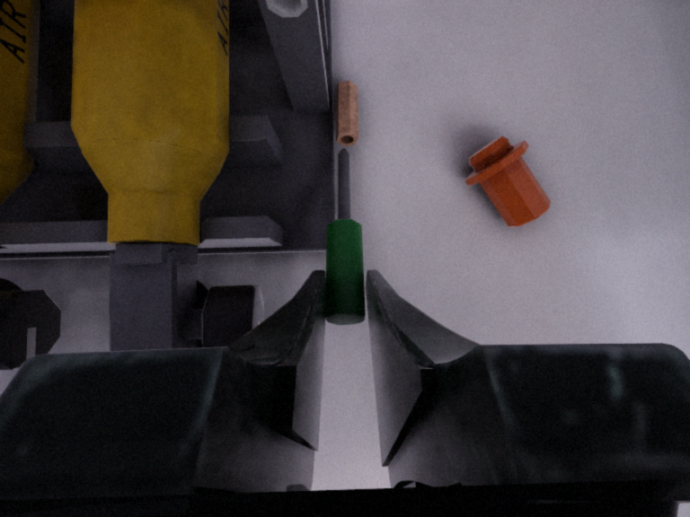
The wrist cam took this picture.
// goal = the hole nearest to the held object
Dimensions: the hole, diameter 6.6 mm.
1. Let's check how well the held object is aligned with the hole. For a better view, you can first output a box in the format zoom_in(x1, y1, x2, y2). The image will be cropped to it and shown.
zoom_in(290, 130, 390, 230)
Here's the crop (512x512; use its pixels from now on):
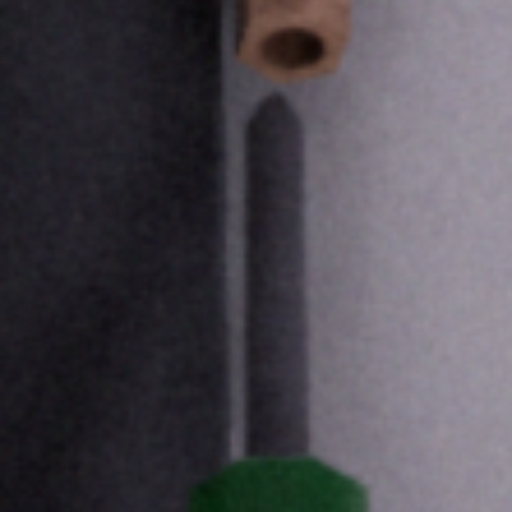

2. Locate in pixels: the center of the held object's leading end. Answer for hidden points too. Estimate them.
(275, 101)

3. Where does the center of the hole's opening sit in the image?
(292, 48)

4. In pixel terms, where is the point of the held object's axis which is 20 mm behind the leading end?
(276, 250)

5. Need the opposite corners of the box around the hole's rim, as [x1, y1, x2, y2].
[260, 28, 324, 68]

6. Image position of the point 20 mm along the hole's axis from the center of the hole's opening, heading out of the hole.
(294, 218)

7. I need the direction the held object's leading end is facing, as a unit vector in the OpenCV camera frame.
[-0.01, -0.88, 0.47]

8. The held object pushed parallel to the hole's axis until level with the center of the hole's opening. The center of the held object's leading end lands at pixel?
(274, 60)

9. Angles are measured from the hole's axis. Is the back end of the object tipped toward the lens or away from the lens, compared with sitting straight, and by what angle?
Toward the lens, 11°

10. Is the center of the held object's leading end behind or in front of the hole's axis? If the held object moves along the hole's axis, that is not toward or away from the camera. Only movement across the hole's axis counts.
behind

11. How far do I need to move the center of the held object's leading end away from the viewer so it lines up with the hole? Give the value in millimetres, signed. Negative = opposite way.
-2
